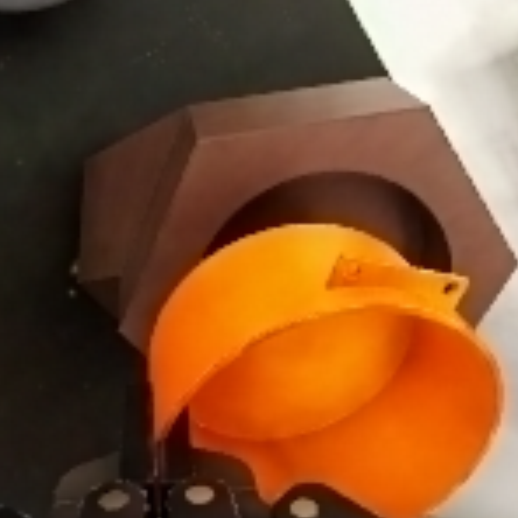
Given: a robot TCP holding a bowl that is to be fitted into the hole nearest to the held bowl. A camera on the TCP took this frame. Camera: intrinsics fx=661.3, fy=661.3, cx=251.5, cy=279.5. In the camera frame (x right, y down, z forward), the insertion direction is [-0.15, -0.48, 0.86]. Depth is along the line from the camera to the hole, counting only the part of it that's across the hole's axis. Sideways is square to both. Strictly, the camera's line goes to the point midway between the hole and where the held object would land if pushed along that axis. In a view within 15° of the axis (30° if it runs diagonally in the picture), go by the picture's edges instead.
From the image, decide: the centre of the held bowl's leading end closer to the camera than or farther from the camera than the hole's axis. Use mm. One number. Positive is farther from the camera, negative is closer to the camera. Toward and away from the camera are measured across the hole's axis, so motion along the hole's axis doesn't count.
-9.3

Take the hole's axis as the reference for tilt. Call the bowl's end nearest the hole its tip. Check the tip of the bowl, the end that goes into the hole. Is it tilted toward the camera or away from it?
Toward the camera

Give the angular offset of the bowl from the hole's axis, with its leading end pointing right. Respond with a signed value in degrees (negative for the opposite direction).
-1

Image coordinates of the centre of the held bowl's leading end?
(287,340)

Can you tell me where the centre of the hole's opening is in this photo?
(324,297)

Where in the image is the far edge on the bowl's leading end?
(325,422)

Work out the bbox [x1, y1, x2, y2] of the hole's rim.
[193, 171, 451, 402]

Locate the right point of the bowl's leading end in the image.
(411,286)

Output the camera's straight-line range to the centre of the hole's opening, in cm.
21.7 cm

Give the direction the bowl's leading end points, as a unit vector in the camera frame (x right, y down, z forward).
[-0.21, -0.55, 0.81]

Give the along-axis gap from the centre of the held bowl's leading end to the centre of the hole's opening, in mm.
26.6

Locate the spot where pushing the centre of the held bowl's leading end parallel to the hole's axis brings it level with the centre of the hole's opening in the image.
(271,293)
